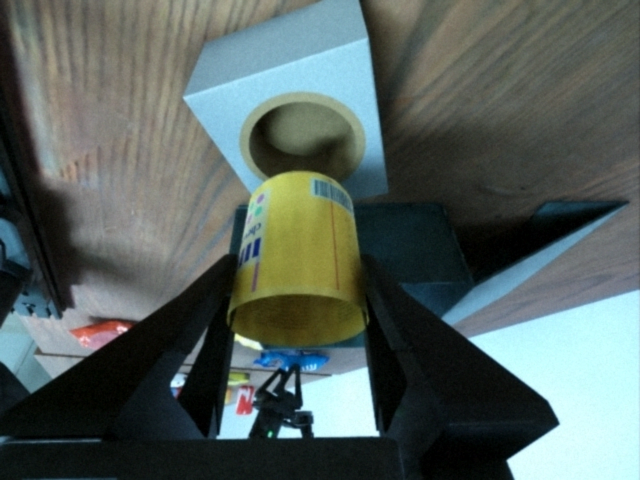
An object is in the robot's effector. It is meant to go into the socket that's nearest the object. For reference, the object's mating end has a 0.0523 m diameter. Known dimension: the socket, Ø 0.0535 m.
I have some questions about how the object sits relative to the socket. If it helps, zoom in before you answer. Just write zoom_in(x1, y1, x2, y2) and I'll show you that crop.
zoom_in(140, 70, 470, 400)
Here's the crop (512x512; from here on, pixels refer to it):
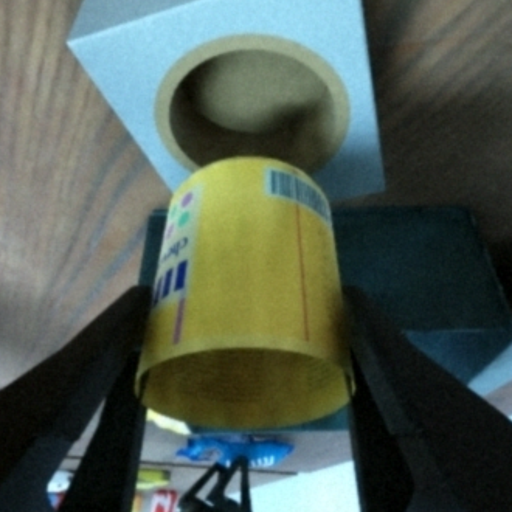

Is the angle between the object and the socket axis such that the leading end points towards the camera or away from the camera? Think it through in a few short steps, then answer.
If it were straight, the object would be seen about 50° from end-on
It's seen about 46° from end-on
Its back end leans 50 - 46 = 4° towards the camera, so its leading end points away from the camera
Answer: away

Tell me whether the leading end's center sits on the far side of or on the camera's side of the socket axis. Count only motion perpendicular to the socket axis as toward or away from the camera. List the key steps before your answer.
Leading end at (250,209), socket at (253,125)
Gap along the axis ≈ 20.3 mm
Pushed straight in, it lands at (250,165)
Its miss has a component of 40.4 px away from the camera
Scale that way ≈ 2.26 px/mm
Offset = 40.4 / 2.26 = 17.9 mm
Answer: far side

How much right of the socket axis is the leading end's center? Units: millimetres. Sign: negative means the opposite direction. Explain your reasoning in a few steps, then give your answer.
Leading end at (250,209), socket at (253,125)
Gap along the axis ≈ 20.3 mm
Pushed straight in, it lands at (250,165)
Its miss has a component of 1.9 px left
Scale that way ≈ 2.96 px/mm
Offset = 1.9 / 2.96 = 0.6 mm
Answer: -0.6

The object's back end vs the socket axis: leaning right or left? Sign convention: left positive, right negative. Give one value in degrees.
1

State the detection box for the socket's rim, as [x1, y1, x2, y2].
[169, 49, 335, 182]

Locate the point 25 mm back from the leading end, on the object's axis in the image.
(248,270)

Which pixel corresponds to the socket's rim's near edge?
(254,46)

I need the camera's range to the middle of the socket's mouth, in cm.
15.3 cm

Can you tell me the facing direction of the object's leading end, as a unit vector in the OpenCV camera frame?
[-0.02, -0.80, 0.61]
